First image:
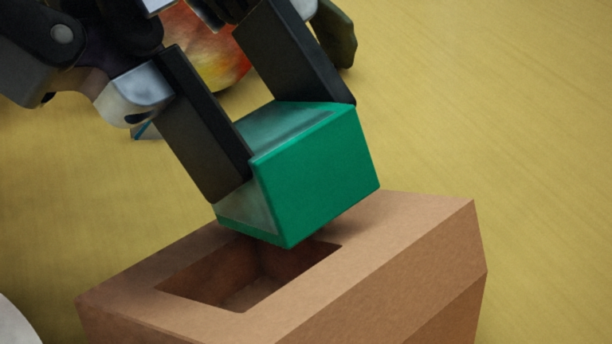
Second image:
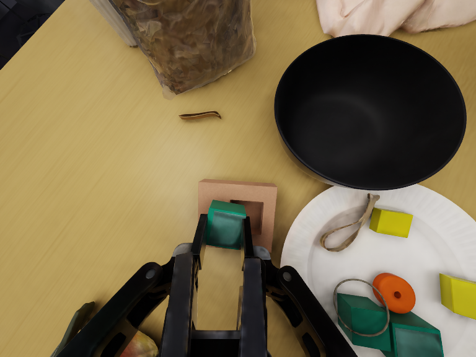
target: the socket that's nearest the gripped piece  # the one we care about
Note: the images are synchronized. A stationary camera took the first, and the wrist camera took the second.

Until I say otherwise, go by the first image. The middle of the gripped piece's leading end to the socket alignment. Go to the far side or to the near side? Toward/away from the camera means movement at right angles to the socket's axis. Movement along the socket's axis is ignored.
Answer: Near side

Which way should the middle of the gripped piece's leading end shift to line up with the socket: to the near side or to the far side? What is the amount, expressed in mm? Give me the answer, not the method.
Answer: Near side, 12 mm
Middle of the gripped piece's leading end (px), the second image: (225, 217)
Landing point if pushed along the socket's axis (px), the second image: (226, 214)
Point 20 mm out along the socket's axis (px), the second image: (245, 226)
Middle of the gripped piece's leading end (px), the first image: (298, 206)

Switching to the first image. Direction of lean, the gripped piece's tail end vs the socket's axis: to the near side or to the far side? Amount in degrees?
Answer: Near side, 4.1 deg

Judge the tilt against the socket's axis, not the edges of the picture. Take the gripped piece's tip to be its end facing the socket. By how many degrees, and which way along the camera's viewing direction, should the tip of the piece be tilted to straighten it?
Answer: 4.1° toward the camera
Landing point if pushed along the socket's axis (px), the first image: (305, 232)
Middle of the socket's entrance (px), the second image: (245, 217)

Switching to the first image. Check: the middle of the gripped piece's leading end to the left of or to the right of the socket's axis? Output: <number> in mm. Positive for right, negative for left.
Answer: 18

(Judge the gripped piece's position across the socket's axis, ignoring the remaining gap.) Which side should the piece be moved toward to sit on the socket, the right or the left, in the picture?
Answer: left
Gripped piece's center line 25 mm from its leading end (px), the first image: (268, 126)

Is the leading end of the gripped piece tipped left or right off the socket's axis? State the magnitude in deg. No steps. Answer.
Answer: Right, 5.0 deg

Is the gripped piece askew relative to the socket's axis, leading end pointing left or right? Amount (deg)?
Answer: Right, 5.0 deg

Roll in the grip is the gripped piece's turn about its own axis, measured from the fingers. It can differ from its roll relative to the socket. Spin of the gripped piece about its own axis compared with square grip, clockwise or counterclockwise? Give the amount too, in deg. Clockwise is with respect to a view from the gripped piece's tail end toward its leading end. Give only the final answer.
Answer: Clockwise, 8.2 deg
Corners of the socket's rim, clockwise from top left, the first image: (151, 288), (251, 229), (344, 245), (240, 314)

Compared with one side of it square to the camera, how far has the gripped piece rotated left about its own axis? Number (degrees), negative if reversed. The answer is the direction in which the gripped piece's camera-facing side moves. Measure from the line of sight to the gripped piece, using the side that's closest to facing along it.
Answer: -28.9
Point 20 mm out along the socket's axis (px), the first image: (226, 198)
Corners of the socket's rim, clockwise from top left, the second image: (229, 199), (264, 202), (261, 235), (228, 232)
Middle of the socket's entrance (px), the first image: (246, 266)

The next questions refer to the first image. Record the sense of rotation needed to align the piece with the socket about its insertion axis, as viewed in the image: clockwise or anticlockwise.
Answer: anticlockwise

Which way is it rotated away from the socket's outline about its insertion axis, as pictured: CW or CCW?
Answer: CW
